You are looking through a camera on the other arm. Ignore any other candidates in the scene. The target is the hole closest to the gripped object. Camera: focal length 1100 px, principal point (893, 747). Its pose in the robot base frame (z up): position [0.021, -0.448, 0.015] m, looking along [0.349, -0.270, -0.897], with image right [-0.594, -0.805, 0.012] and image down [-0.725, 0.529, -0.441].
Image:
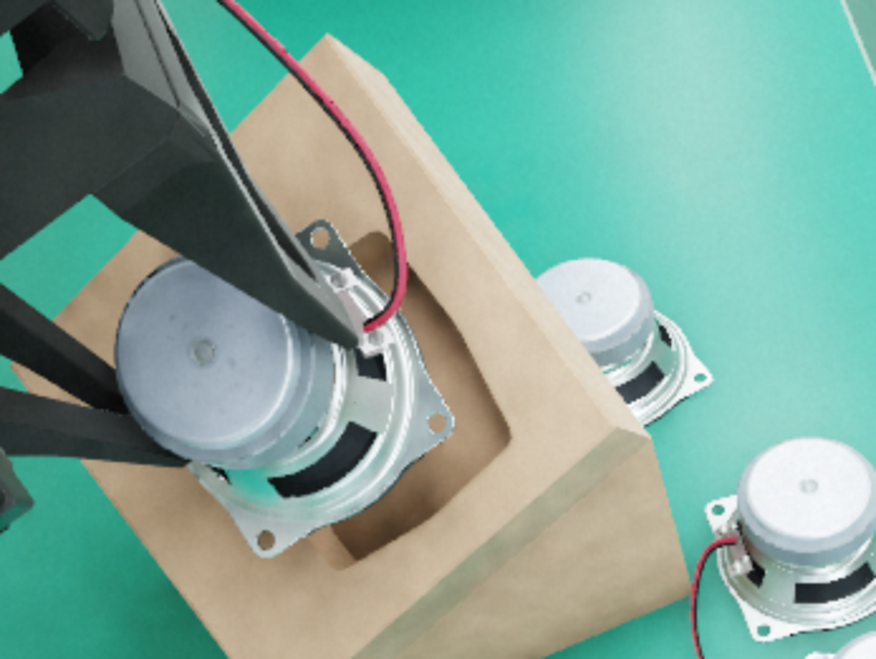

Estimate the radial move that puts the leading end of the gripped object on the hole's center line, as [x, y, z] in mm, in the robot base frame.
[-2.4, -2.6, 0.5]
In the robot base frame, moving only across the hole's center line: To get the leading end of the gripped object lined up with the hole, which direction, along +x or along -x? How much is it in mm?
-x, 2 mm
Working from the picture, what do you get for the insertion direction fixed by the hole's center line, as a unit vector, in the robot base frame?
[0.35, -0.47, -0.81]
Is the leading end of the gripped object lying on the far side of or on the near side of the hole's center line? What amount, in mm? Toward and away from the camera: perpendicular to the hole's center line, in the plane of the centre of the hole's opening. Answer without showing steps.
far side, 3 mm
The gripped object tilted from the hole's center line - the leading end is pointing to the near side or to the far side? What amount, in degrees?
far side, 4°
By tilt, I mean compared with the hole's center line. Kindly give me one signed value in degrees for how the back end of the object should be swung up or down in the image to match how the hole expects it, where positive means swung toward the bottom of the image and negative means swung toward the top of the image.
+6°
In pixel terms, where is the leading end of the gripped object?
(300, 394)
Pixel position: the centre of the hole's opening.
(357, 405)
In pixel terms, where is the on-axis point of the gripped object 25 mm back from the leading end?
(234, 366)
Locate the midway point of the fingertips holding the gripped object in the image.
(263, 388)
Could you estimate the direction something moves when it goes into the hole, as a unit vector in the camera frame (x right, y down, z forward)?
[0.16, -0.14, 0.98]
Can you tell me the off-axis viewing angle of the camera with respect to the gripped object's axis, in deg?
34°
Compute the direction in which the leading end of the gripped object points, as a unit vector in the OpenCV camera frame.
[0.07, -0.06, 1.00]
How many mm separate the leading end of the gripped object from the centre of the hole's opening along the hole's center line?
17 mm
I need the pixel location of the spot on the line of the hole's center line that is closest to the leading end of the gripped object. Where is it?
(313, 394)
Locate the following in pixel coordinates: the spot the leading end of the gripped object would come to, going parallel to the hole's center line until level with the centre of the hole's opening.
(345, 405)
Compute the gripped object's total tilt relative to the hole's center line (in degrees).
7°
